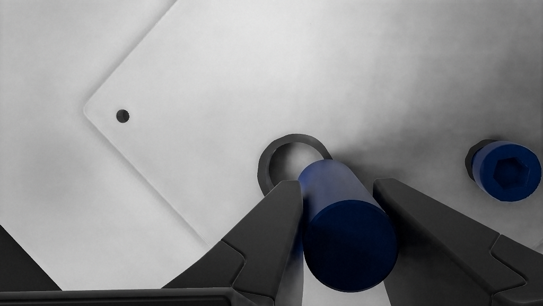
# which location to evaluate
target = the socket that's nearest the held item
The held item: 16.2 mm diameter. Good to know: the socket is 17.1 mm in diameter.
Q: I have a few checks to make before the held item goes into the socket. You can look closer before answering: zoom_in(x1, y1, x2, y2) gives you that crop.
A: zoom_in(240, 90, 440, 290)
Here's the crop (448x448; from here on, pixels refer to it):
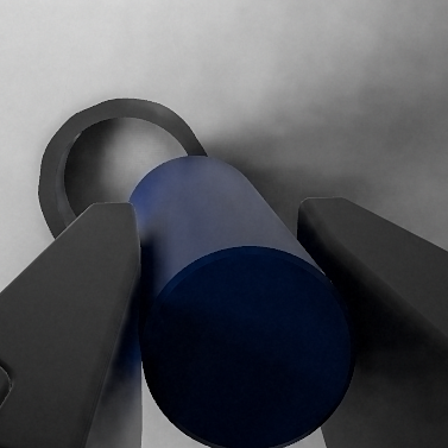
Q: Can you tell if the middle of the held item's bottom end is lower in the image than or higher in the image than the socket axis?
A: lower
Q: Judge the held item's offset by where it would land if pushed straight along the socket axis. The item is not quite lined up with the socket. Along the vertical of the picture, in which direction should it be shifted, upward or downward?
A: Upward
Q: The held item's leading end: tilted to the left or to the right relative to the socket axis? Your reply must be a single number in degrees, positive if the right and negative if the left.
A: -8
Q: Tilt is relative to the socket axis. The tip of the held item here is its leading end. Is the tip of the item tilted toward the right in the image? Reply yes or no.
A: no
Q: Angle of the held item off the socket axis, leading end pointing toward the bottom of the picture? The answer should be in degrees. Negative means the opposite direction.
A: -1
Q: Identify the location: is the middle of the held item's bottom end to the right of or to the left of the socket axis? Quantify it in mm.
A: 8.4 mm right
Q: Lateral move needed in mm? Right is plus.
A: -8.4 mm
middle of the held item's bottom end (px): [193, 223]
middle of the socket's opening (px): [124, 188]
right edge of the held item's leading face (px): [263, 223]
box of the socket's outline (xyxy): [54, 117, 196, 258]
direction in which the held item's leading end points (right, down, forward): [0.02, -0.13, 0.99]
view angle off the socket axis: 11°
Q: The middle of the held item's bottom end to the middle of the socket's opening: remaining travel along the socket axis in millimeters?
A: Unclear when looking along the axis: probably 0 to 12 mm. A side view would settle it.
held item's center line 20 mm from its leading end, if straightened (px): [183, 259]
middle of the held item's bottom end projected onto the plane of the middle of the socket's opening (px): [195, 219]
